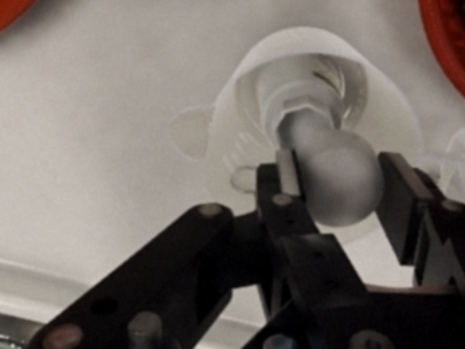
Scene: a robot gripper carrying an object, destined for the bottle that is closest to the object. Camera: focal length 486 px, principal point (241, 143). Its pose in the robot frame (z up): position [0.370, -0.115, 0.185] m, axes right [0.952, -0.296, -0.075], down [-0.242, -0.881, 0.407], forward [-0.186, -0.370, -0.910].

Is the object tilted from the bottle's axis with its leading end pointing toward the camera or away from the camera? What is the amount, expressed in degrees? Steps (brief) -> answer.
Leading end at (332, 172)
10 mm back along its center line: (337, 185)
If it were straight, that would be at (335, 186)
The difference has a component of 1.2 px toward the camera
At about 2.64 px/mm, that's 1.2 / 2.64 = 0.5 mm
Its back end leans asin(0.5 / 10) = 3° that way, so its leading end points away from the camera
Answer: away, 3 degrees

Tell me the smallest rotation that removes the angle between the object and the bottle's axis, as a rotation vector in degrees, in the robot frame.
[2, -5, 0]

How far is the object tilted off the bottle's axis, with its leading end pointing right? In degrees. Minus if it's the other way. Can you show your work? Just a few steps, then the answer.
Leading end at (332, 172)
10 mm back along its center line: (337, 185)
If it were straight, that would be at (335, 186)
The difference has a component of 2.3 px right
At about 3.06 px/mm, that's 2.3 / 3.06 = 0.8 mm
Its back end leans asin(0.8 / 10) = 5° that way, so its leading end points left
Answer: -5

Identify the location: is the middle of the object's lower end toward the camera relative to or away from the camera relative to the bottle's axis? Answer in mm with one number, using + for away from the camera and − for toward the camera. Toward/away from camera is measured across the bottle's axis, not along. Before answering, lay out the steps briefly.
Leading end at (332, 172), bottle at (303, 134)
Gap along the axis ≈ 27.5 mm
Pushed straight on, it lands at (326, 141)
Its miss has a component of 10.1 px away from the camera
Scale that way ≈ 2.28 px/mm
Offset = 10.1 / 2.28 = 4.4 mm
Answer: 4.4

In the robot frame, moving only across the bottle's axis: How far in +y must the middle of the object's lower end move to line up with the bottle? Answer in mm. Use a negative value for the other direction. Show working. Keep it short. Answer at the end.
Move right ≈ -8.4 mm, along [1.00, -0.10, 0.00]
Move away from the camera ≈ -4.4 mm, along [-0.10, -1.00, 0.00]
y: -8.4 × -0.1 + -4.4 × -1.0 = 5.2 mm
Answer: 5.2

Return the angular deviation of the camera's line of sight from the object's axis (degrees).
26 degrees

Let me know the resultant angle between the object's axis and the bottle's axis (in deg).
5 degrees
